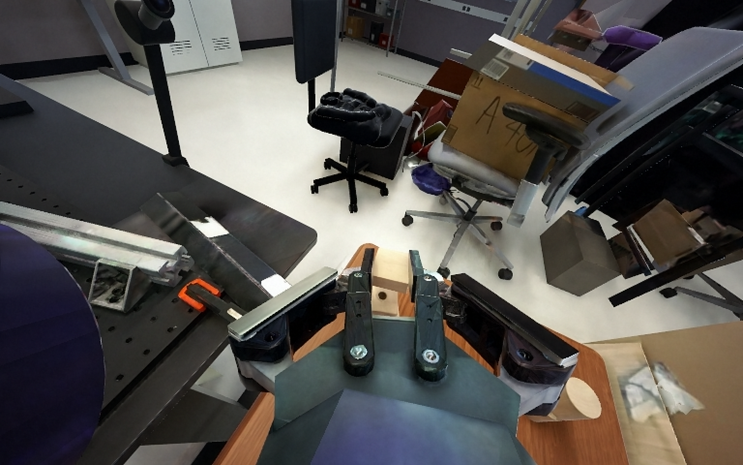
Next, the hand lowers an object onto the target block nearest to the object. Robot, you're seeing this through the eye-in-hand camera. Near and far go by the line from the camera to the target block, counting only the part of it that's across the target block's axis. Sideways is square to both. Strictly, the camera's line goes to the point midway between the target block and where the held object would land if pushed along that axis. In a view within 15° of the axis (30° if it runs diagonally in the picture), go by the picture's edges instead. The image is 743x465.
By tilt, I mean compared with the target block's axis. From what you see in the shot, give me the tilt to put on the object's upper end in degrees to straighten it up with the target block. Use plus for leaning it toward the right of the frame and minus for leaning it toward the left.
11°
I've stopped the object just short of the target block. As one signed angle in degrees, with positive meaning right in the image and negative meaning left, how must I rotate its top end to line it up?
11°
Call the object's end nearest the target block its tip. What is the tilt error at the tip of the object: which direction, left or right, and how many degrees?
Right, 11°
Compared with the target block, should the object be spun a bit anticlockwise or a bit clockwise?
anticlockwise
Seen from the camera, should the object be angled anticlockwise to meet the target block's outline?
Yes
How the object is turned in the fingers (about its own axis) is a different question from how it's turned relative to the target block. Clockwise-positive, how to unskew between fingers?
-12°
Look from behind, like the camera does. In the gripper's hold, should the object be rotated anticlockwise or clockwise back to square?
It should be rotated anticlockwise by 12 degrees.
